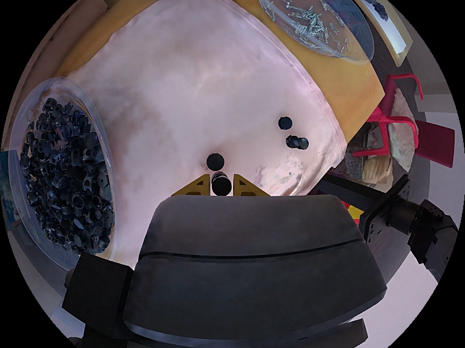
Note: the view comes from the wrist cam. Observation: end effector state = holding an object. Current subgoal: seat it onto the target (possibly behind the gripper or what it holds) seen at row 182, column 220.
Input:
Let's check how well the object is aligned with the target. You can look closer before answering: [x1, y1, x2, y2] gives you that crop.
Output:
[170, 140, 270, 240]
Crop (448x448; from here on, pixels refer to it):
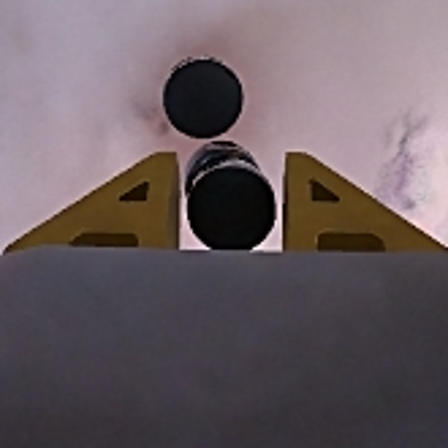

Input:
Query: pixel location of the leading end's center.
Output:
(230, 200)

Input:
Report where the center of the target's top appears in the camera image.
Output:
(224, 188)

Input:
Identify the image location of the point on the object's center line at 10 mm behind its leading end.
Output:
(231, 211)

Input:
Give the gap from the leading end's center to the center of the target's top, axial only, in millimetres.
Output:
8.6

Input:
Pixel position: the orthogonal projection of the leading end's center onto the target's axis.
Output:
(228, 199)

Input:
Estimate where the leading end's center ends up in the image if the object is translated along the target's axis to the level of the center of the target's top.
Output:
(226, 189)

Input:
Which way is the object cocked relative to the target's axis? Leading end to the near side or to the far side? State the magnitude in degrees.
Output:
6 deg to the far side
